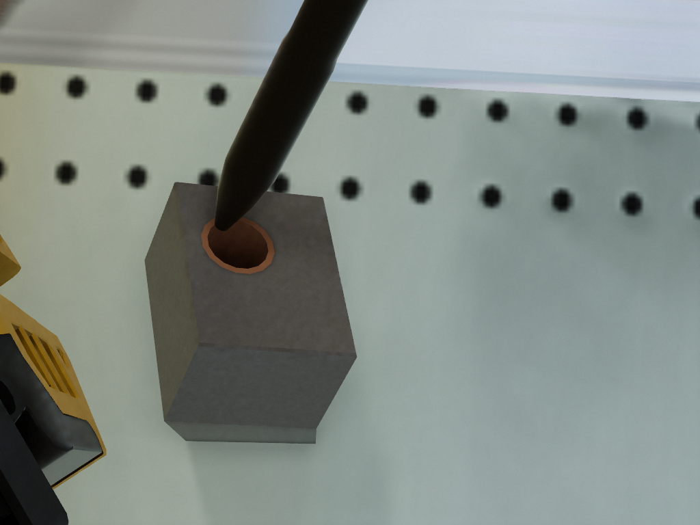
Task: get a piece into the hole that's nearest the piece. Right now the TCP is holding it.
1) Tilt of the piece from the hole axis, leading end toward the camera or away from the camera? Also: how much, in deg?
toward, 3.1°
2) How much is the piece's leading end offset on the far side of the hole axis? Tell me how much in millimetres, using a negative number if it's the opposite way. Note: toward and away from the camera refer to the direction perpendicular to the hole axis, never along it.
2
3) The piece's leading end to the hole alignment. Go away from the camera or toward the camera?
toward
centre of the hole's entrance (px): (238, 244)
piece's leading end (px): (221, 225)
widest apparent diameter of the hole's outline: 63 px
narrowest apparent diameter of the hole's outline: 45 px
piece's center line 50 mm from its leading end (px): (308, 51)
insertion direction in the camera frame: [-0.33, 0.63, 0.70]
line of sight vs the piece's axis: 47.5°
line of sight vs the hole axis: 44.1°
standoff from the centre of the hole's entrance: 1 mm
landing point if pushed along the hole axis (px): (220, 229)
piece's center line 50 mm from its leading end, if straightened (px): (294, 54)
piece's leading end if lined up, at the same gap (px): (239, 240)
